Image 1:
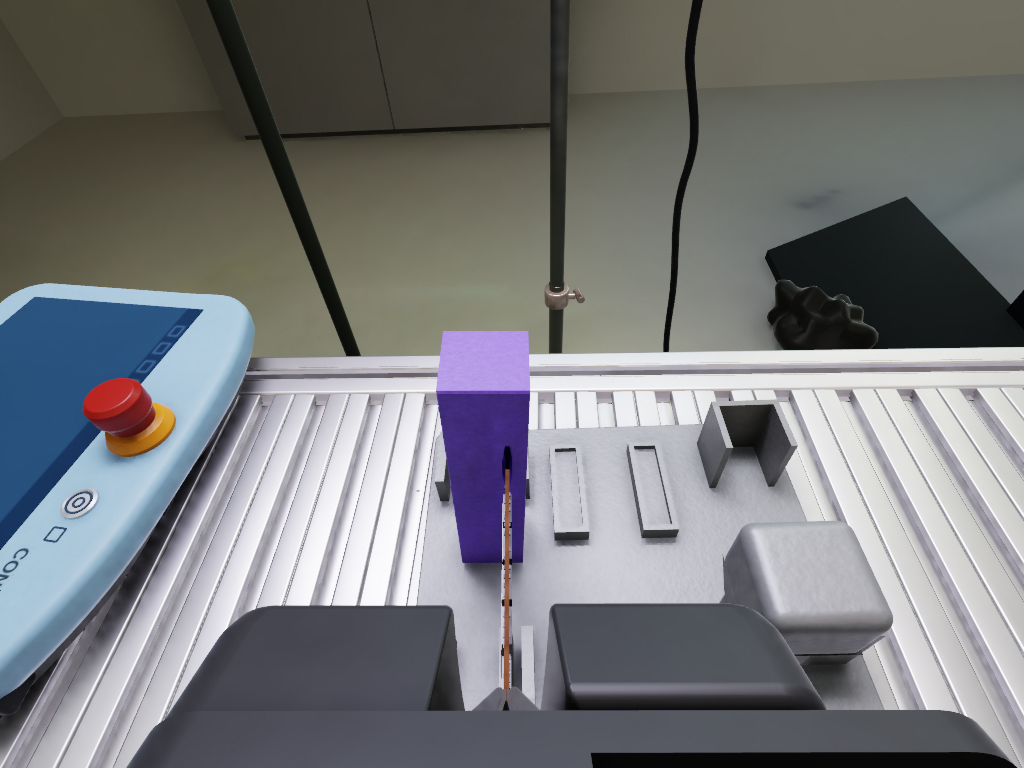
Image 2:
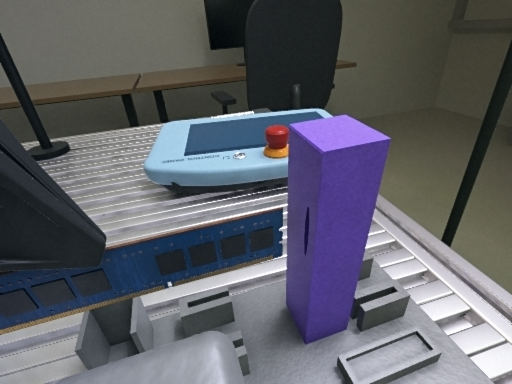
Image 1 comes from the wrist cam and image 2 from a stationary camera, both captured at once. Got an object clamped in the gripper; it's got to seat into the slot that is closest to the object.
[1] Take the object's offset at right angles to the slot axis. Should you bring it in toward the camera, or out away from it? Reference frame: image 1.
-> Out away from it
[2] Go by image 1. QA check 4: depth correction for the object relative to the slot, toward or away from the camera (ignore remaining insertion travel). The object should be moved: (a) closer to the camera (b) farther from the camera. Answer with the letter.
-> b
